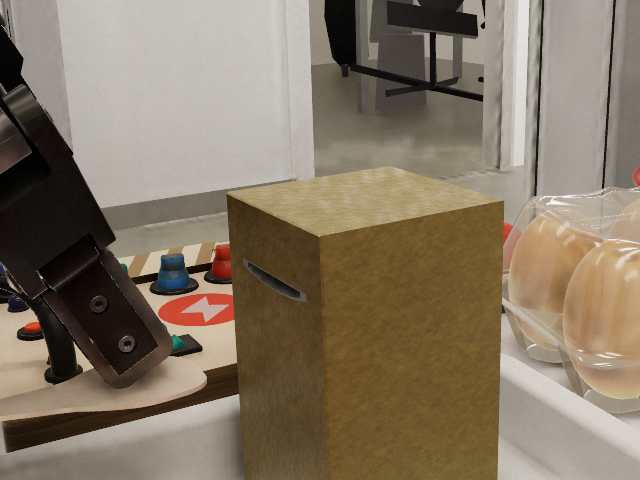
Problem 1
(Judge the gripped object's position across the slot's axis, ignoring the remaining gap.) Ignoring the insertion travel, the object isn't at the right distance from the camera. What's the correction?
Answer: Bring it closer to the camera.
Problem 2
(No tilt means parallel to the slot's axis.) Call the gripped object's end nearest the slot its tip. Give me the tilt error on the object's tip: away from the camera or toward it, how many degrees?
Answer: Toward the camera, 3°
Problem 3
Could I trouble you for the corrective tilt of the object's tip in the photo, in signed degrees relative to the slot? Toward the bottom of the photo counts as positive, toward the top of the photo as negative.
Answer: -4°
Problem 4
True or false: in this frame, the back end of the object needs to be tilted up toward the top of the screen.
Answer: False
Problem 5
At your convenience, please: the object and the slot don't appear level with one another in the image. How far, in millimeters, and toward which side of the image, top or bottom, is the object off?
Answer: Toward the bottom, 20.1 mm
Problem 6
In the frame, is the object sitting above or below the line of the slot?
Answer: Below
